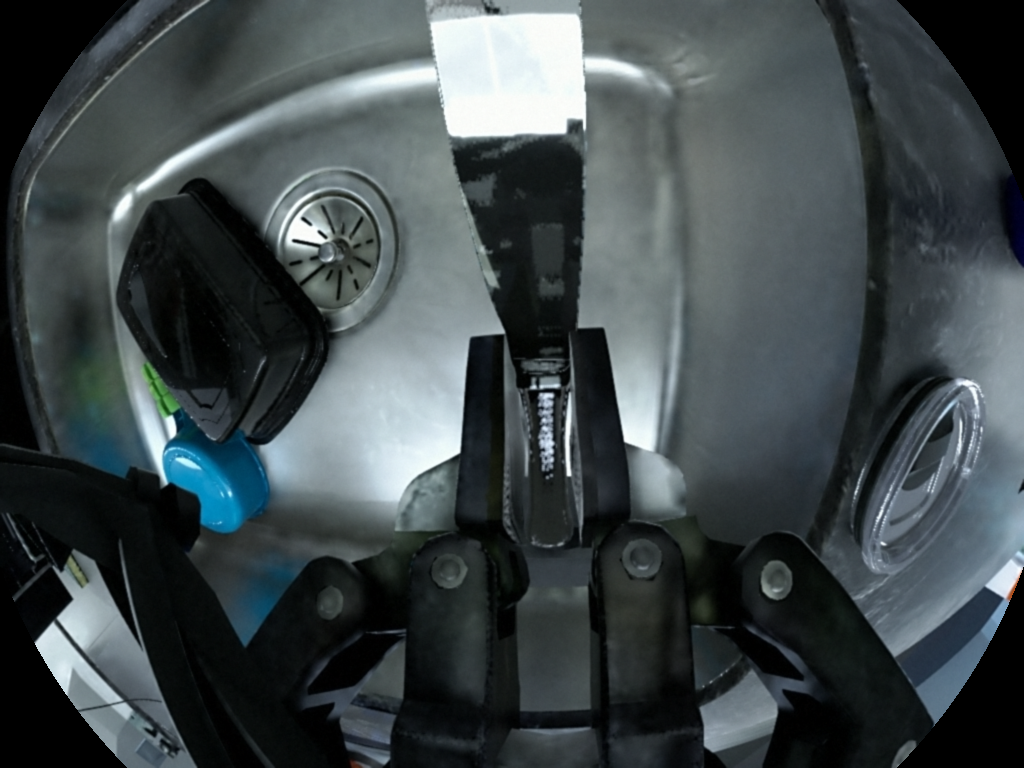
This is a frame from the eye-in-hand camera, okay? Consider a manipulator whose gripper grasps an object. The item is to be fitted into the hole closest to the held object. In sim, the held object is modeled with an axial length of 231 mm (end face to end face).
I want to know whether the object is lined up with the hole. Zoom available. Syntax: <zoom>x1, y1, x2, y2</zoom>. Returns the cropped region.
<zoom>470, 430, 630, 590</zoom>
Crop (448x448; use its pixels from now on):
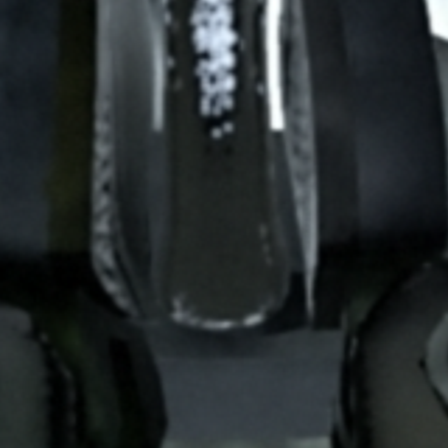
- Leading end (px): (221, 307)
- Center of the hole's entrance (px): (254, 301)
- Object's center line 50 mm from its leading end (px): (219, 182)
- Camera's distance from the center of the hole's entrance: 18.6 cm
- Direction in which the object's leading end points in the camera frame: [0.09, 0.67, 0.74]
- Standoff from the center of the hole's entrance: 7 mm
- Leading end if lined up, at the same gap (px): (256, 285)
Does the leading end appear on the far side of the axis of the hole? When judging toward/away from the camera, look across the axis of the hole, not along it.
No
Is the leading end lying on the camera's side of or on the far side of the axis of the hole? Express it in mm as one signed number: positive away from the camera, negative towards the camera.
-4
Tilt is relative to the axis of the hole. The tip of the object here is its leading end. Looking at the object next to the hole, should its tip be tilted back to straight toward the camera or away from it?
Its tip should be tilted back toward the camera.
